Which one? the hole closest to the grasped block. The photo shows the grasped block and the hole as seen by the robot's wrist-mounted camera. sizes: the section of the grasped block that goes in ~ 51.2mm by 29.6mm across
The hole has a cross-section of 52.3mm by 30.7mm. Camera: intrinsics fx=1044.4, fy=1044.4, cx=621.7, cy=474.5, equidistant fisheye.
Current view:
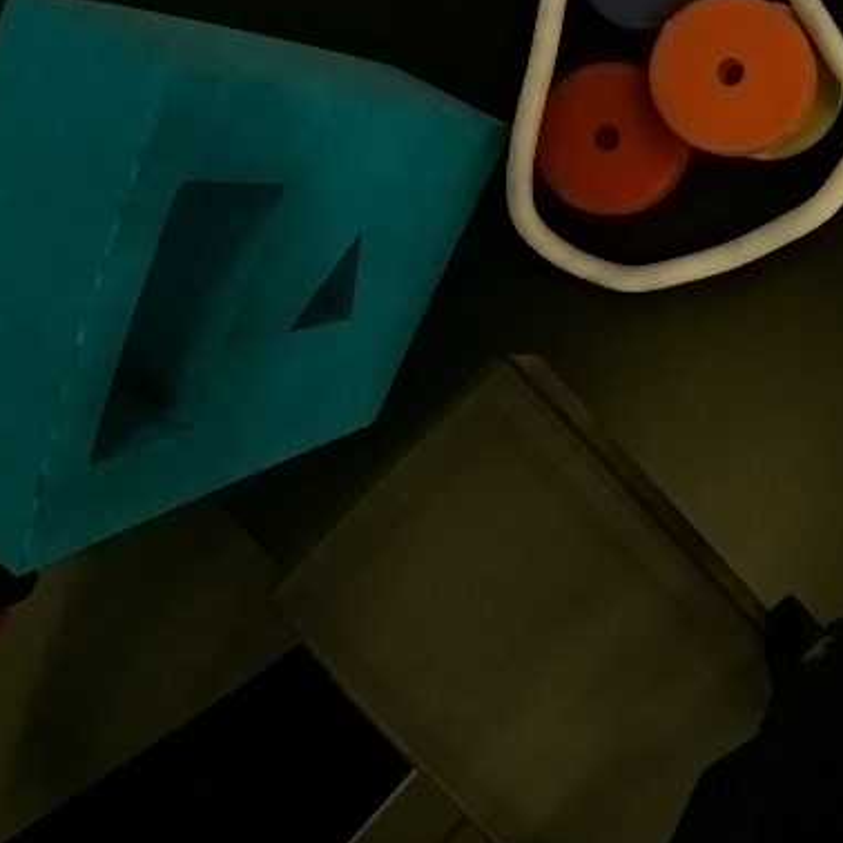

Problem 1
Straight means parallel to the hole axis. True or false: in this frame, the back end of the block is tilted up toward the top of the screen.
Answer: False
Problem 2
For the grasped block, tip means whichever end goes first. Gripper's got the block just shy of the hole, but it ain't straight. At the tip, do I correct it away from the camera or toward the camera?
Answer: Away
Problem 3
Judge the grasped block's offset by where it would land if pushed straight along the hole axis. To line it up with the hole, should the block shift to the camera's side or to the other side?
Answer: the other side
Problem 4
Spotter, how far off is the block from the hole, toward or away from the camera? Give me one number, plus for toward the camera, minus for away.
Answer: +7 mm
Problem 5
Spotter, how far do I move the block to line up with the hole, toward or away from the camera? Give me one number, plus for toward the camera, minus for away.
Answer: -7 mm
